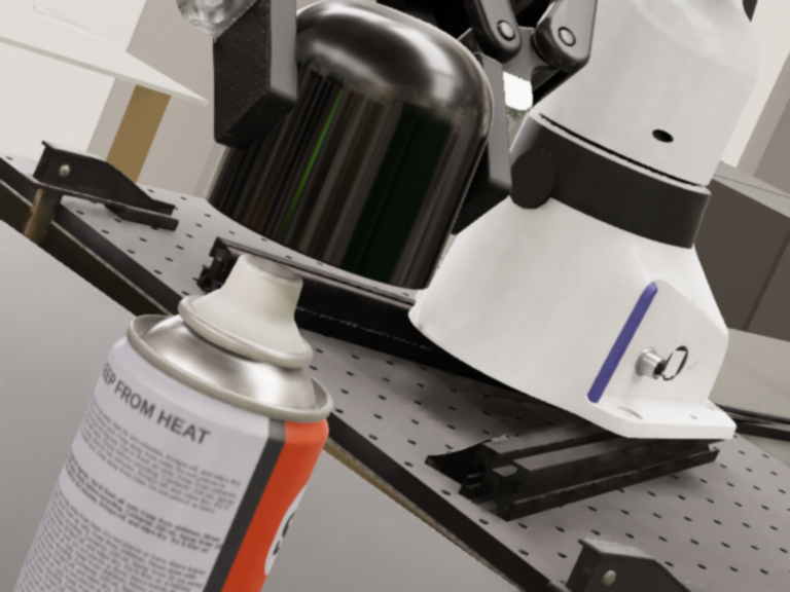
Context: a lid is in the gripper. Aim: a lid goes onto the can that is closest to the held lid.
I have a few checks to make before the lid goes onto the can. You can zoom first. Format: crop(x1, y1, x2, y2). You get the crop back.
crop(60, 0, 470, 410)
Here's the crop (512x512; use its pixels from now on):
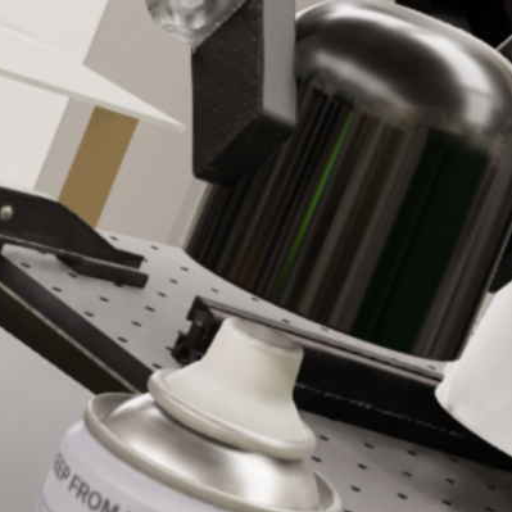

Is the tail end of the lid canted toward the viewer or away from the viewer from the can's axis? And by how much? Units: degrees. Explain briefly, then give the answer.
If it were straight, the lid would be seen about 80° from end-on
It's seen about 82° from end-on
Its tail end leans 82 - 80 = 2° away from the viewer, so its leading end points toward the viewer
Final answer: Away, 2°

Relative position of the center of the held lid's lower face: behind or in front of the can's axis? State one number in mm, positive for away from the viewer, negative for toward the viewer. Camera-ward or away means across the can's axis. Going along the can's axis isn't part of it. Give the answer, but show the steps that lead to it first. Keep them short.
Leading end at (320, 300), can at (265, 333)
Gap along the axis ≈ 10.9 mm
Pushed straight on, it lands at (297, 356)
Its miss has a component of 8.8 px toward the viewer
Scale that way ≈ 1.14 px/mm
Offset = 8.8 / 1.14 = 7.7 mm
Final answer: -7.7

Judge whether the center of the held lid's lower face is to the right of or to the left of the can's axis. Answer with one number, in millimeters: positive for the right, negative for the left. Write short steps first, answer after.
Leading end at (320, 300), can at (265, 333)
Gap along the axis ≈ 10.9 mm
Pushed straight on, it lands at (297, 356)
Its miss has a component of 38.2 px to the right
Scale that way ≈ 5.61 px/mm
Offset = 38.2 / 5.61 = 6.8 mm
Final answer: 6.8

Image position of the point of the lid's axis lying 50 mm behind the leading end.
(429, 36)

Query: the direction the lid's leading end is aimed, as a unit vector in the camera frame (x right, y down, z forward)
[-0.38, 0.91, 0.15]

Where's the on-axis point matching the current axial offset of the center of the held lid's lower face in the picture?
(288, 278)
